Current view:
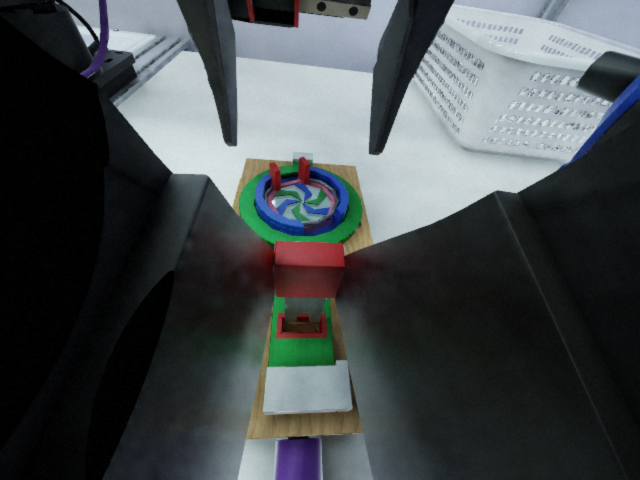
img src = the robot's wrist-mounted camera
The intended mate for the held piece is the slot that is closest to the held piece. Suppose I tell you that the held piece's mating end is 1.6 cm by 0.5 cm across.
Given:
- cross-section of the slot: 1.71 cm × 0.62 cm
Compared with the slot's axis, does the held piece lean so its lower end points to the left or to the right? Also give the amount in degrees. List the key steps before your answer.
Lower end at [302, 319]
50 mm back along its center line: [309, 256]
If it were straight, that would be at [311, 257]
The difference has a component of 1.5 px to the left
At about 3.24 px/mm, that's 1.5 / 3.24 = 0.5 mm
Its upper end leans asin(0.5 / 50) = 1° that way, so its lower end points to the right
Answer: Right, 1°
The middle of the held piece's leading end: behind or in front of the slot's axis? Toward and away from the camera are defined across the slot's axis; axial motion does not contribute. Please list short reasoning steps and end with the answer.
Lower end at [302, 319], slot at [301, 325]
Gap along the axis ≈ 0.8 mm
Pushed straight in, it lands at [302, 320]
Its miss has a component of 5.0 px away from the viewer
Scale that way ≈ 2.12 px/mm
Offset = 5.0 / 2.12 = 2.4 mm
Answer: Behind
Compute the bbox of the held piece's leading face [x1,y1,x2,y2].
[286, 315, 317, 323]
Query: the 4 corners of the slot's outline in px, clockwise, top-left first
[283, 318], [320, 318], [321, 332], [282, 332]
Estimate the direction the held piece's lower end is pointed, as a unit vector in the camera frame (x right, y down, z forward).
[-0.10, 0.64, 0.76]
